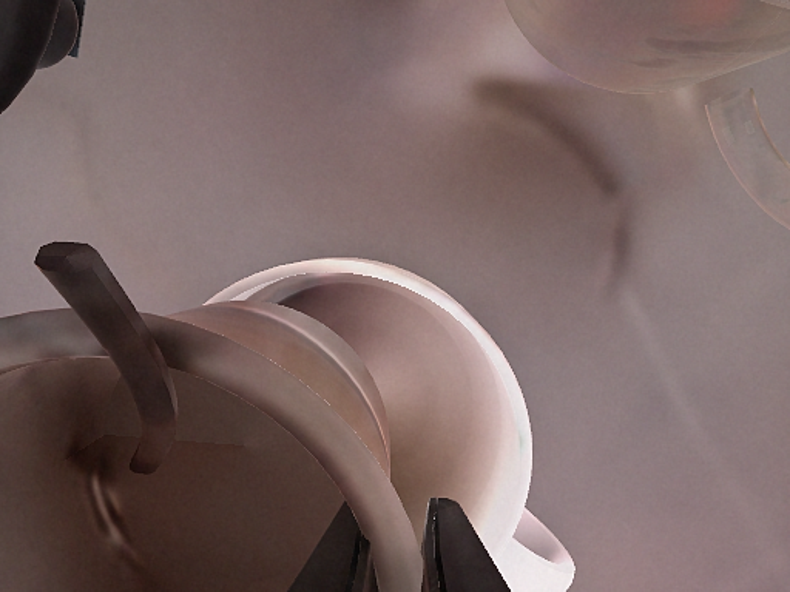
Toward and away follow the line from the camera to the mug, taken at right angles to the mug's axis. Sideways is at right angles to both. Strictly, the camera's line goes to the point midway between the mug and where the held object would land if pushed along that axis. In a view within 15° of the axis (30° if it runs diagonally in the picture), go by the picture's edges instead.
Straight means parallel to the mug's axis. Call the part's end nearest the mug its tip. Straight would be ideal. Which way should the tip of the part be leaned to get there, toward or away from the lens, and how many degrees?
Toward the lens, 4°
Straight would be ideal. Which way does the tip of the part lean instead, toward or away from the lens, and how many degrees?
Away from the lens, 4°
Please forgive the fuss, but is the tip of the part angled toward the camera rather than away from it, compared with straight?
No
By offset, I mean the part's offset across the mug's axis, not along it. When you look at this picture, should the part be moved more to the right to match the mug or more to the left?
right
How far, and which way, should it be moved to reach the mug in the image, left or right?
21.4 mm right
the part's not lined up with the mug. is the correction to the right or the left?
to the right
